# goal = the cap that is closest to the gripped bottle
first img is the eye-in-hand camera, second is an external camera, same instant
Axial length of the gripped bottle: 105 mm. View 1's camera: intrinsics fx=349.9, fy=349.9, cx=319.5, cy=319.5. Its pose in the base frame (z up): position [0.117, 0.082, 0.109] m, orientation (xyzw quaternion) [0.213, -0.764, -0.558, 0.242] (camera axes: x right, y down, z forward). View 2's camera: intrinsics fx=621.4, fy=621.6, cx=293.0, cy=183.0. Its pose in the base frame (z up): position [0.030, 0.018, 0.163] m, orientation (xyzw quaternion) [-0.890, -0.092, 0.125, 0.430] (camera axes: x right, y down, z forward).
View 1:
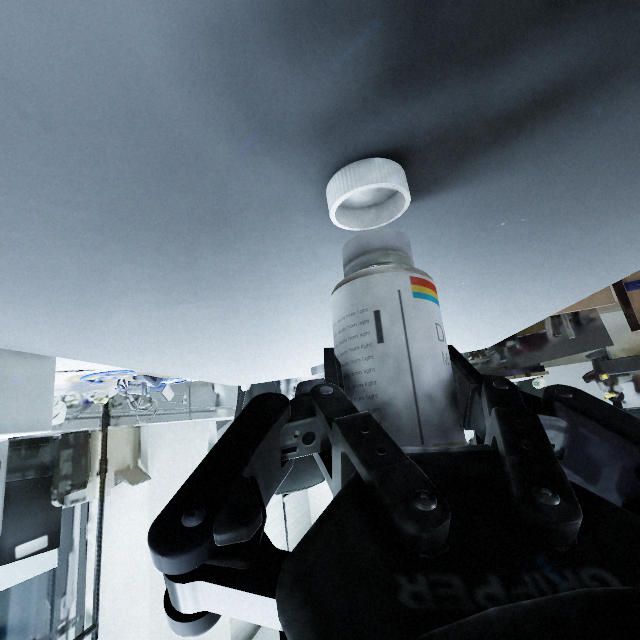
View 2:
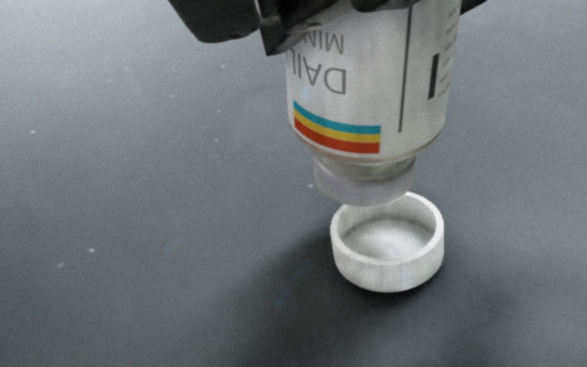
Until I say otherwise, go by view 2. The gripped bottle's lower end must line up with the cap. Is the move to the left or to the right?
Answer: Right

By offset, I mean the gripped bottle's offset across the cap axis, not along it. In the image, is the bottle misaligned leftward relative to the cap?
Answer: Yes

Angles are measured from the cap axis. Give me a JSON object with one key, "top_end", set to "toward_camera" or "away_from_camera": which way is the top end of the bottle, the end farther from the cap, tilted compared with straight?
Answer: {"top_end": "toward_camera"}

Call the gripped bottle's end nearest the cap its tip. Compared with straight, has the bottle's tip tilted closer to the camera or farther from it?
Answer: Farther from the camera.

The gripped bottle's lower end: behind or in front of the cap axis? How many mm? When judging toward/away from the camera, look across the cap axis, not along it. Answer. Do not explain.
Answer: Behind, 9.7 mm

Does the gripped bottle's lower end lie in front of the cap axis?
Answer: No

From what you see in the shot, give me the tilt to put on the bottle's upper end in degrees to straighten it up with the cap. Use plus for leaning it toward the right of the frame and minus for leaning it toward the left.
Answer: -6°

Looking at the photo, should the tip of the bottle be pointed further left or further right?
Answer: It should be pointed further right.

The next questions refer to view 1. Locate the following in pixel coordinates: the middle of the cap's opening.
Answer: (369, 209)

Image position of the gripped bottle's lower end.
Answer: (375, 249)

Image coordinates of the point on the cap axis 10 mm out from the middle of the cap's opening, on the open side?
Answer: (373, 227)

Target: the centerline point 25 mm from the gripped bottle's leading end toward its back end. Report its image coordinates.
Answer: (381, 293)

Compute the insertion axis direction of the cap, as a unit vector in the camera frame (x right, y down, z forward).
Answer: [-0.13, -0.96, 0.26]

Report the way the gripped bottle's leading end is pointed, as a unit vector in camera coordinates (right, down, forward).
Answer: [-0.06, -0.93, 0.35]

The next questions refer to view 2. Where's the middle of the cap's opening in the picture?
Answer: (386, 223)

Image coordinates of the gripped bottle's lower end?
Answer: (363, 173)

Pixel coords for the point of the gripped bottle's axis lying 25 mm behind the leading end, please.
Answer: (365, 114)

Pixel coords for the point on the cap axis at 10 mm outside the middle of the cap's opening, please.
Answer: (384, 202)

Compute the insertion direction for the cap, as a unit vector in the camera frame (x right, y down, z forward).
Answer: [0.14, 0.79, 0.60]

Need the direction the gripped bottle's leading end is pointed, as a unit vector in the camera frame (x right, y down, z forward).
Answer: [0.04, 0.75, 0.65]

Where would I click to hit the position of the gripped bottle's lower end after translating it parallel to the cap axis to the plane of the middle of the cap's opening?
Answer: (366, 207)

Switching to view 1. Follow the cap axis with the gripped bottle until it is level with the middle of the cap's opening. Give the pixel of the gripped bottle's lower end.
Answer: (370, 221)

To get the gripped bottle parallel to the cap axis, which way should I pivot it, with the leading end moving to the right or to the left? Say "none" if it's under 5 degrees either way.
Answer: none

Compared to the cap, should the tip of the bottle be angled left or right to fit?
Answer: Left.

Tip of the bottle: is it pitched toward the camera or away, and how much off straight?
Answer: Away, 6°

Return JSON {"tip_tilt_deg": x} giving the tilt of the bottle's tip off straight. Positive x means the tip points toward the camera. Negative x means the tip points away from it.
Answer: {"tip_tilt_deg": -6}
